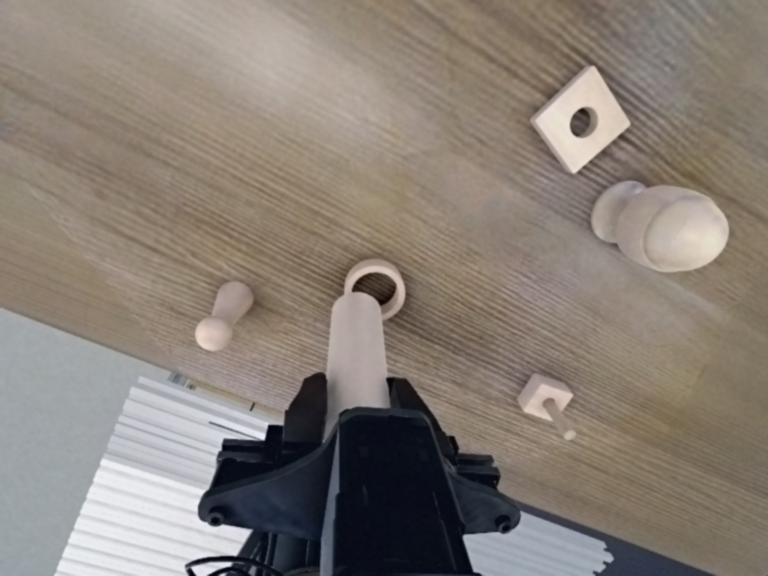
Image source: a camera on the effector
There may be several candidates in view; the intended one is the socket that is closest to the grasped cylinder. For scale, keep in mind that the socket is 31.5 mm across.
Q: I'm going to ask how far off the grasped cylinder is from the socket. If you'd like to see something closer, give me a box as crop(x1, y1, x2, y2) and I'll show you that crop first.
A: crop(240, 220, 450, 430)
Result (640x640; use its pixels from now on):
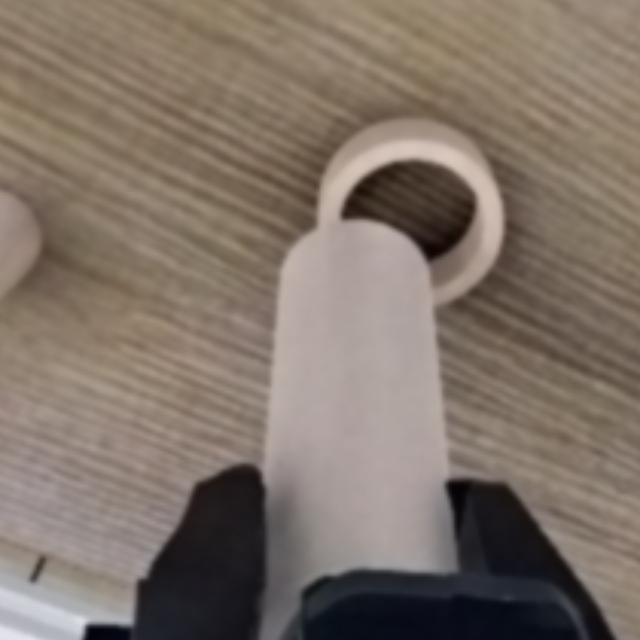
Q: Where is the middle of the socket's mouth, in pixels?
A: (411, 228)
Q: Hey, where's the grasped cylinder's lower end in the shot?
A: (355, 282)
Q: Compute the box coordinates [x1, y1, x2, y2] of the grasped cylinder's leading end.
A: [280, 218, 429, 342]
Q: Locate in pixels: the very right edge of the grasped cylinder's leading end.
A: (429, 276)
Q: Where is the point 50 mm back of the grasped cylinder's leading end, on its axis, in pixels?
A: (356, 455)
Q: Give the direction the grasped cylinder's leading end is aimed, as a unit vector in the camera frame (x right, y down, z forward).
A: [-0.06, -0.51, 0.86]
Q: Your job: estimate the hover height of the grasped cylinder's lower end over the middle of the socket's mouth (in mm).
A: 30.1 mm
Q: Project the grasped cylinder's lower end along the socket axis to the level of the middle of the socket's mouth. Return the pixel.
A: (352, 221)
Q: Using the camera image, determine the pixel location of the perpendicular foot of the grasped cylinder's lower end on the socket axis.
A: (421, 289)
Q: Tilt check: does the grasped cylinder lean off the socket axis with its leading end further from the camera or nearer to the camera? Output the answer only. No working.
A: nearer
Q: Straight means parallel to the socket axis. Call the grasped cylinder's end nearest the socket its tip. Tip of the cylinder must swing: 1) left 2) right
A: 1
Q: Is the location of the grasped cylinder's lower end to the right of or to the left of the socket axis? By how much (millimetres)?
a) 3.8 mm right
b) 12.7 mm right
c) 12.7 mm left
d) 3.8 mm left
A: c
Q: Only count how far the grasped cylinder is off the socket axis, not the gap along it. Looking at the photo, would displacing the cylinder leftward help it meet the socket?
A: No
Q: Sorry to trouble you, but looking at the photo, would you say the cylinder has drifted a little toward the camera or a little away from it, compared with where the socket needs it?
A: toward
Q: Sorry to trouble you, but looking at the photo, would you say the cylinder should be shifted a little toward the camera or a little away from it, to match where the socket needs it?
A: away
